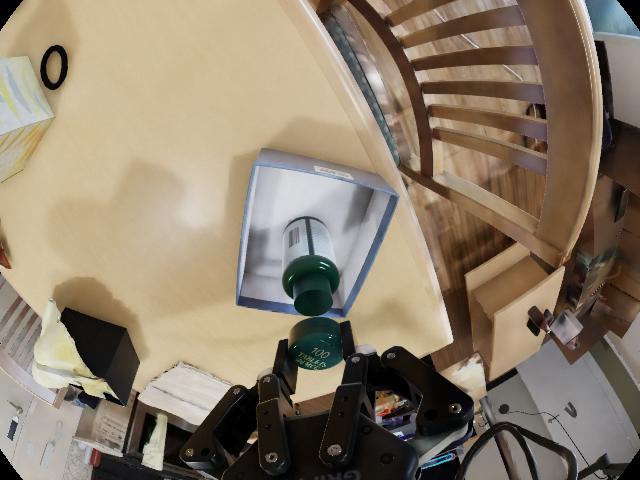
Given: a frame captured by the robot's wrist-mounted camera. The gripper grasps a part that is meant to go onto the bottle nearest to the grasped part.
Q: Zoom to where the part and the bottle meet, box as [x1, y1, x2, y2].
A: [260, 280, 390, 410]
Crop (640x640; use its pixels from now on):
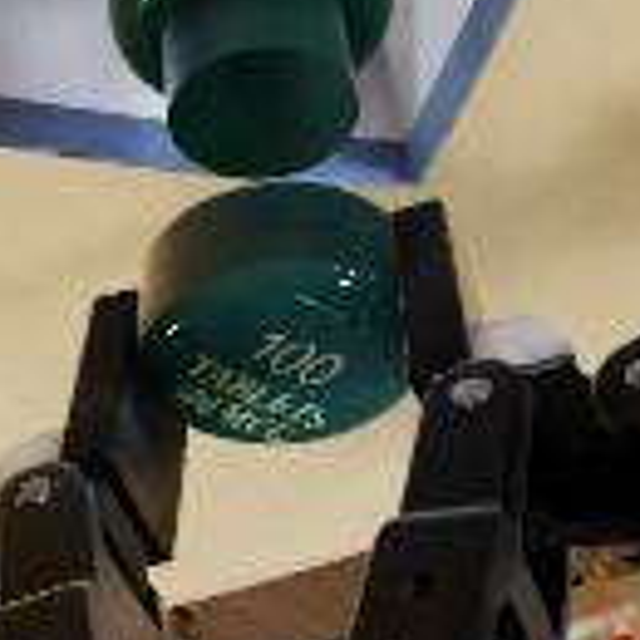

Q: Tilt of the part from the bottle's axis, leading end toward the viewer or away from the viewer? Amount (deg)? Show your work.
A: If it were straight, the part would be seen about 54° from end-on
It's seen about 48° from end-on
Its tail end leans 54 - 48 = 6° toward the viewer, so its leading end points away from the viewer
Final answer: Away, 6°

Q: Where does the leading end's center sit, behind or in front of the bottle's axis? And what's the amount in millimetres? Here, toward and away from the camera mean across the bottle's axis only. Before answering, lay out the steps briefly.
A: Leading end at [277, 274], bottle at [264, 117]
Gap along the axis ≈ 30.3 mm
Pushed straight on, it lands at [260, 125]
Its miss has a component of 7.3 px away from the viewer
Scale that way ≈ 4.24 px/mm
Offset = 7.3 / 4.24 = 1.7 mm
Final answer: Behind, 1.7 mm
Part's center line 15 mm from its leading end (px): [286, 354]
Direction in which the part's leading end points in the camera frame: [-0.09, -0.46, 0.89]
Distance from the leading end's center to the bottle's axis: 1.9 mm
